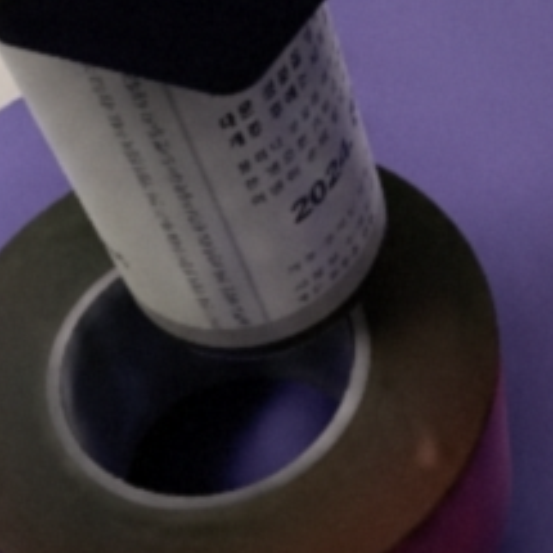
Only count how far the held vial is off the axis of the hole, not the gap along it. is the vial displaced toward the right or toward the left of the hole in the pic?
toward the right

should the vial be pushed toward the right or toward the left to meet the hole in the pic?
toward the left

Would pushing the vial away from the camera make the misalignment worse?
Yes

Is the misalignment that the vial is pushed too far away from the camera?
Yes

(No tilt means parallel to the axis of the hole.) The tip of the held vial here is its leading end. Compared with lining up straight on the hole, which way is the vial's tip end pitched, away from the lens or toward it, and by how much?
Away from the lens, 2°

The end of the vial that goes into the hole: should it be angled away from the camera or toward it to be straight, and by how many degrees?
Toward the camera, 2°

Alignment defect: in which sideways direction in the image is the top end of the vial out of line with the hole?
Left

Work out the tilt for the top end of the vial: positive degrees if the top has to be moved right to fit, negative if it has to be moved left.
+3°

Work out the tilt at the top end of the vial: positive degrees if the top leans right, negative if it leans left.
-3°
